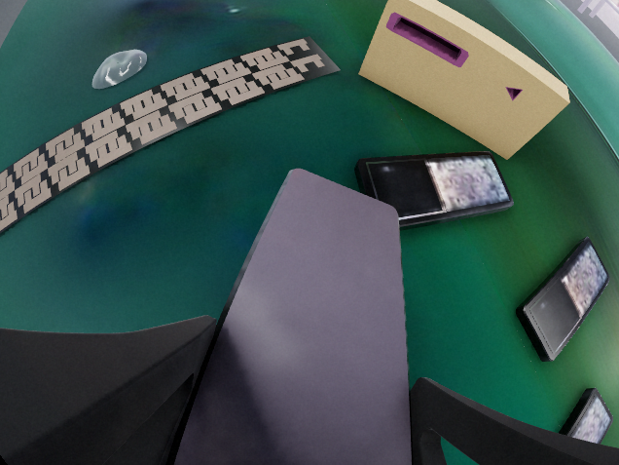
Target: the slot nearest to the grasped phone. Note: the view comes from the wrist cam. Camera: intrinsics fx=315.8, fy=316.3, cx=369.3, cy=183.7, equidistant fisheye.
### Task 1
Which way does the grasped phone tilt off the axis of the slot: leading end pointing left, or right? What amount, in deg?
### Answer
9° left
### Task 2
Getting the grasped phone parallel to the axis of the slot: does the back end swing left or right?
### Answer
Left
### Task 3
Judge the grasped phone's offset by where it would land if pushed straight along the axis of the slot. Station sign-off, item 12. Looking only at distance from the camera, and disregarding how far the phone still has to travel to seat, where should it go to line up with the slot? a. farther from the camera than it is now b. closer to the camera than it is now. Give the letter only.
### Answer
b
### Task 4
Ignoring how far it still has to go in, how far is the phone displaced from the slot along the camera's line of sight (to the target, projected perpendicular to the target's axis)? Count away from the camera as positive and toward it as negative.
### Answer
+7.2 mm
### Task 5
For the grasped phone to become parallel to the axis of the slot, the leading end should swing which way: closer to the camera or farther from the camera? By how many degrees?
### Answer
29° closer
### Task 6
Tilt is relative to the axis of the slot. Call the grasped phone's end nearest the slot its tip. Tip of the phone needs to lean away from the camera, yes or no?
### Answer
No
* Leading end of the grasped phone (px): (342, 195)
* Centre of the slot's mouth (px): (427, 39)
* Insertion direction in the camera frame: [0.37, -0.75, 0.55]
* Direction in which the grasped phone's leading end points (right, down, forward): [0.03, -0.50, 0.87]
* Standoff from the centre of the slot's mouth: 148.6 mm
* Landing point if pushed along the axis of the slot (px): (424, 47)
